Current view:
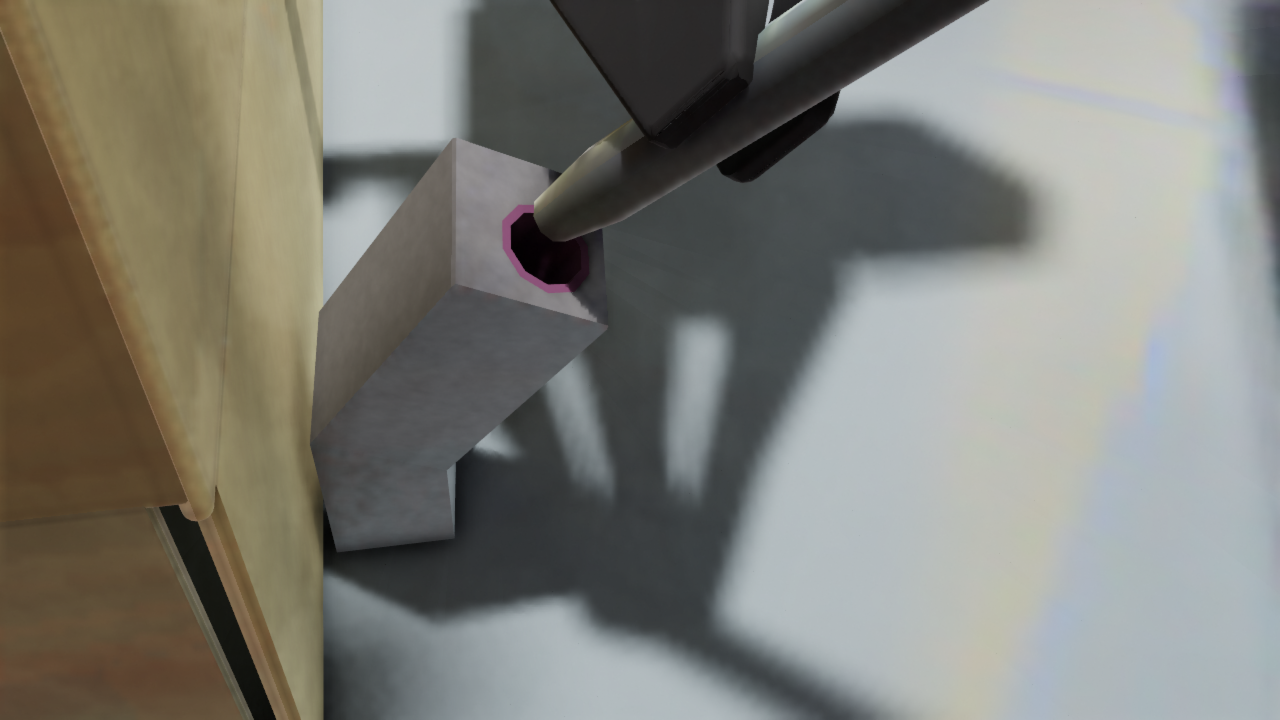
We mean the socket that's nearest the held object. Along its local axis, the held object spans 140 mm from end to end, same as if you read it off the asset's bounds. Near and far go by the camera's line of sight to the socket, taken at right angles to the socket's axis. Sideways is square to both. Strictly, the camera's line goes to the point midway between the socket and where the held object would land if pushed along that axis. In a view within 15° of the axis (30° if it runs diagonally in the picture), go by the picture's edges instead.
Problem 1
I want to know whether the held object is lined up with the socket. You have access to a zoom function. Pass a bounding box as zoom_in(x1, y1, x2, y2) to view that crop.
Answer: zoom_in(500, 70, 770, 340)
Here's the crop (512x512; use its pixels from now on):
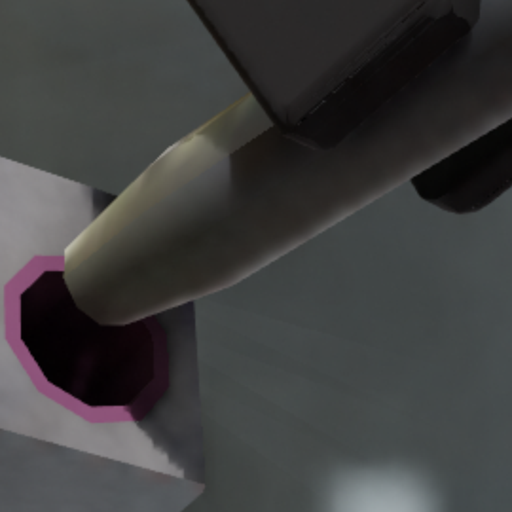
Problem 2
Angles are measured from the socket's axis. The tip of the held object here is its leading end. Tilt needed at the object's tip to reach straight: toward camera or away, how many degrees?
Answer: Toward, 5°
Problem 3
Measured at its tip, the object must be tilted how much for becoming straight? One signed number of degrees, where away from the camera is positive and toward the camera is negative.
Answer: -5°
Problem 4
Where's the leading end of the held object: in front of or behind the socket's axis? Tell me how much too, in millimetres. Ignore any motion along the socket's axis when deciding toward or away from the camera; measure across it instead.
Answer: 2 mm behind
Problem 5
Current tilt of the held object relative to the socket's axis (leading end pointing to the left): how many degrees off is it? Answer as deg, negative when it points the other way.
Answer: +9
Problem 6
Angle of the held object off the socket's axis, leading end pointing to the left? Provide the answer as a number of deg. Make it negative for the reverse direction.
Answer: +9
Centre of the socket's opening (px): (88,338)
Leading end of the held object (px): (103,279)
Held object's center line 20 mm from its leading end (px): (292,156)
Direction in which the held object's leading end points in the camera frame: [-0.61, 0.28, 0.74]
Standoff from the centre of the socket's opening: 3 mm
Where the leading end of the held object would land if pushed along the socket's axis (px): (83,300)
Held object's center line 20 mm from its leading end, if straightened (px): (269,103)
